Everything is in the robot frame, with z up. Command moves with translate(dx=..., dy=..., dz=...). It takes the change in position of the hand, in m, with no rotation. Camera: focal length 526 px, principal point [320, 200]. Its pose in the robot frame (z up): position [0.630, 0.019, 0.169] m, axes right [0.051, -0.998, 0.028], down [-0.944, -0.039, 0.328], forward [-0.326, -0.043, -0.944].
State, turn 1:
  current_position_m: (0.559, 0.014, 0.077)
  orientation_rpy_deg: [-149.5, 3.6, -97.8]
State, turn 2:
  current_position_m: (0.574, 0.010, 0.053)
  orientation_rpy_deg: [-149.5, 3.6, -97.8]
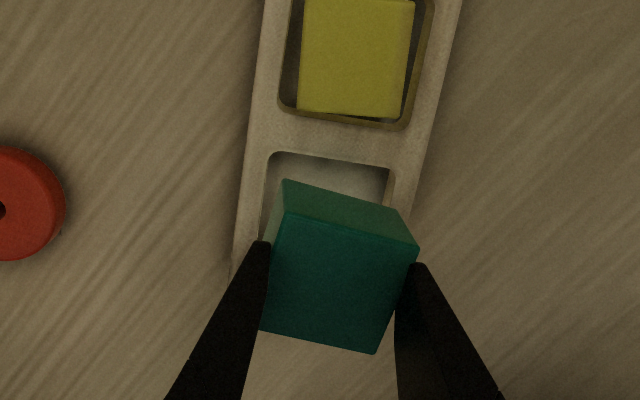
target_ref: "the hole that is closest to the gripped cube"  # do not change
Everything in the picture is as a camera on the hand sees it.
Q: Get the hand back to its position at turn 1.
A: translate(dx=-0.015, dy=0.004, dz=0.024)

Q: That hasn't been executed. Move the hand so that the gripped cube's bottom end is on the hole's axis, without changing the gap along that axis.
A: translate(dx=0.000, dy=-0.001, dz=0.000)
